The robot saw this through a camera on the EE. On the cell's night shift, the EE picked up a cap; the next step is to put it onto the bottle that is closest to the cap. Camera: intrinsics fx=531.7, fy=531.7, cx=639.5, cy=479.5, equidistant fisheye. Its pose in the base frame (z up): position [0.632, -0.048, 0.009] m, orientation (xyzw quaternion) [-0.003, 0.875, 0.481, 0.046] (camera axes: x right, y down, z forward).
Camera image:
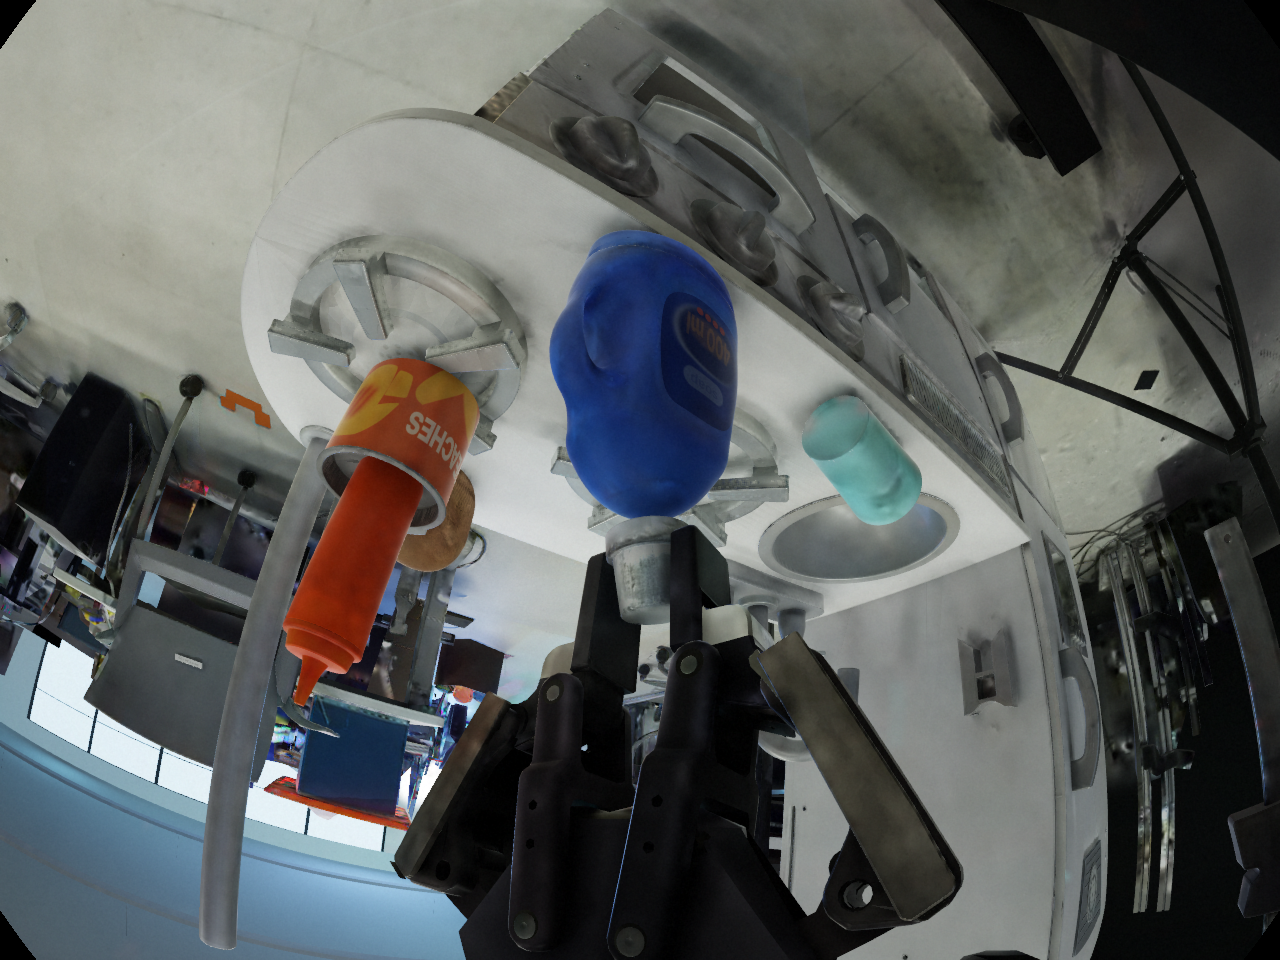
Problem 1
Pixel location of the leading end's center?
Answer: (648, 535)

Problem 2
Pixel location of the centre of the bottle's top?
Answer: (634, 508)

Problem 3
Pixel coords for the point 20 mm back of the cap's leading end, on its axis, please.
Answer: (654, 600)

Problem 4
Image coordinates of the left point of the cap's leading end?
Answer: (604, 537)

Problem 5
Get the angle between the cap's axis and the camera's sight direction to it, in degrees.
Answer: 64 degrees

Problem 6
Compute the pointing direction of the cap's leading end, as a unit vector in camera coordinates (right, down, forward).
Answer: [-0.07, -0.85, 0.53]

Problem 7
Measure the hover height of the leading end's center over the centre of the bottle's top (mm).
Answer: 7.0 mm

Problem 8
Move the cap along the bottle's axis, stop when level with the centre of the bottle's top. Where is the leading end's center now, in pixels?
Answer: (650, 514)

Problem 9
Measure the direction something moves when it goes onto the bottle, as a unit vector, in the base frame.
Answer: [0.00, 0.00, -1.00]

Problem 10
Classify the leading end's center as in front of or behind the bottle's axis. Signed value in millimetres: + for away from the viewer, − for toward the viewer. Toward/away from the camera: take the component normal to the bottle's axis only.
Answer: +2.9

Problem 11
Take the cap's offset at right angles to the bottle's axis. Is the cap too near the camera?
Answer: No

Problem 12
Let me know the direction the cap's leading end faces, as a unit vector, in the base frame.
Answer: [0.15, -0.01, -0.99]

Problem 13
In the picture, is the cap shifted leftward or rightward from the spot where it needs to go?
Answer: It's shifted rightward.

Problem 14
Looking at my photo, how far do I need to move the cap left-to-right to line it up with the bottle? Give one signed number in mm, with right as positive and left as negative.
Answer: -5.0 mm

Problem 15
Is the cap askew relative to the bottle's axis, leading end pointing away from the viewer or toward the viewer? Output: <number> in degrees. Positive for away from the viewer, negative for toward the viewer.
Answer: 0

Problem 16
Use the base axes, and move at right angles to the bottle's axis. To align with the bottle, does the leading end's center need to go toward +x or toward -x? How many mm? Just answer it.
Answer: +x, 4.8 mm

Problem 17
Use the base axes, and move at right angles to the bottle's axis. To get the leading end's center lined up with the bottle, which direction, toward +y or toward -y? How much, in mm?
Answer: -y, 3.3 mm

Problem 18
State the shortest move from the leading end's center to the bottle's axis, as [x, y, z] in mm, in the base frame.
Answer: [4.8, -3.3, 0.0]

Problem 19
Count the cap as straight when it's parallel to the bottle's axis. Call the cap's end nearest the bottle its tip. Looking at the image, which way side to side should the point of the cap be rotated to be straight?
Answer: Right

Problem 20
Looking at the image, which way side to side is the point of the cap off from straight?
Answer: Left
